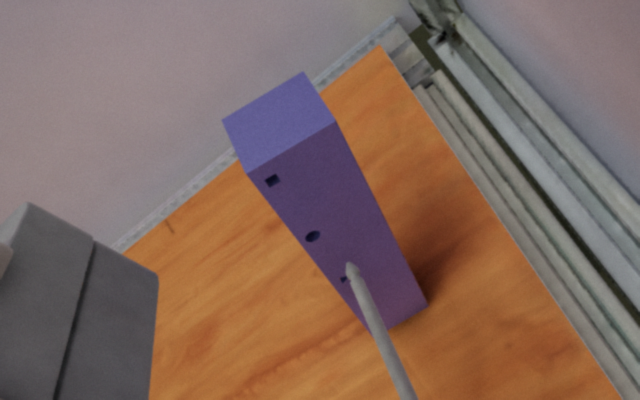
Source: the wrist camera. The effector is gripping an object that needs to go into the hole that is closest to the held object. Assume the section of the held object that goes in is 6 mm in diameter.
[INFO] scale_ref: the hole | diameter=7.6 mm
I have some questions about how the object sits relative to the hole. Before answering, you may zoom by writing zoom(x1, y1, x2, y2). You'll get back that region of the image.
zoom(280, 200, 400, 320)
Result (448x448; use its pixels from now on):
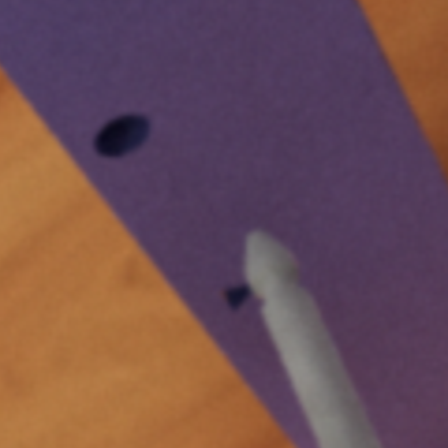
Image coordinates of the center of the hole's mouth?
(122, 136)
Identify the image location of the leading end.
(255, 235)
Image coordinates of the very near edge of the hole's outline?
(114, 119)
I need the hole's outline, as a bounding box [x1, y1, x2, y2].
[94, 114, 150, 157]
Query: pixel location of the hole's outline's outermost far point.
(131, 151)
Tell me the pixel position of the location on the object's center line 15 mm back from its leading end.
(296, 326)
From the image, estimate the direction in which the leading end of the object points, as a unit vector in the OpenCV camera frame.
[-0.27, -0.61, 0.74]
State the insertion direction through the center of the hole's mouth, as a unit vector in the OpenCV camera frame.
[-0.37, -0.68, 0.64]
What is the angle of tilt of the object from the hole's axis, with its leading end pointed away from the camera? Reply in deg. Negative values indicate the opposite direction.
8.3
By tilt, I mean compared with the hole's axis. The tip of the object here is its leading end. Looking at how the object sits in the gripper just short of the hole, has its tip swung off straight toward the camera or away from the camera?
Its tip has swung 8.3° away from the camera.
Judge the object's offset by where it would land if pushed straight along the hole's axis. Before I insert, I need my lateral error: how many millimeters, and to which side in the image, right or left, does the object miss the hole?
9 mm, right
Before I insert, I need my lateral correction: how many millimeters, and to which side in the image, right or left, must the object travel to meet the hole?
9 mm, left
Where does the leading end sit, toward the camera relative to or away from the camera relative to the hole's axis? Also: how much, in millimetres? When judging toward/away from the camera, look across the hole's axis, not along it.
5 mm away
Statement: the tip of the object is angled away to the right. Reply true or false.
true
